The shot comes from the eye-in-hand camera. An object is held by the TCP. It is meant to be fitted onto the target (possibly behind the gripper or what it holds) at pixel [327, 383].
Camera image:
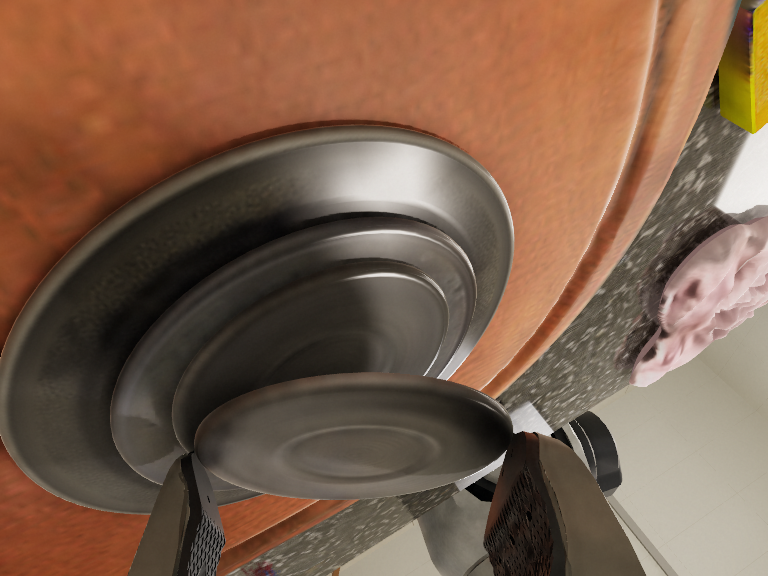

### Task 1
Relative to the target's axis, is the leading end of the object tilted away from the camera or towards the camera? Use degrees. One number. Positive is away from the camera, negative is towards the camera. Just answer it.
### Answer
-1
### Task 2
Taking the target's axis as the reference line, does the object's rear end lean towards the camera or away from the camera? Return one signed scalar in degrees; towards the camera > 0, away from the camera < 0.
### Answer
-1
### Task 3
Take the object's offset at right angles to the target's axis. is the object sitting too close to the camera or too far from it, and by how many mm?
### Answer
too far from the camera, 4 mm
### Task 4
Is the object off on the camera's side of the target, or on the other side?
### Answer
the other side
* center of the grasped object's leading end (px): (356, 443)
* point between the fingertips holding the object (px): (356, 427)
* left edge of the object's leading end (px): (208, 460)
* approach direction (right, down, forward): [-0.47, -0.66, 0.58]
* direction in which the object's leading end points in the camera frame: [-0.06, -0.80, 0.59]
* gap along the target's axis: 16 mm
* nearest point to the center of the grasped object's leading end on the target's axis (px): (356, 435)
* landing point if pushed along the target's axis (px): (328, 391)
